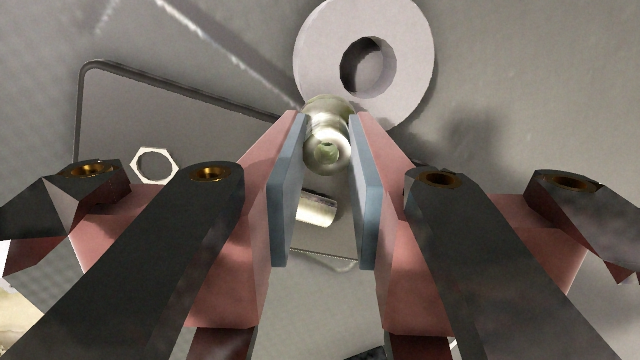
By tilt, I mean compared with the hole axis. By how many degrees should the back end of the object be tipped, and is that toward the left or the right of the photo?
11°, toward the right.
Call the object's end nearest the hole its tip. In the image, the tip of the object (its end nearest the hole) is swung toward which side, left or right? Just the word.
right
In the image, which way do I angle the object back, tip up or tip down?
Tip down
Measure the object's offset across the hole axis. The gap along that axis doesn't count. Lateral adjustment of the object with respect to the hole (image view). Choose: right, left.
Right
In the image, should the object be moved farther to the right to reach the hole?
Yes
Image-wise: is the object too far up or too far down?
Too far down
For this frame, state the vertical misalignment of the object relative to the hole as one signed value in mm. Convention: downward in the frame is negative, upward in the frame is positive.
-18.8 mm
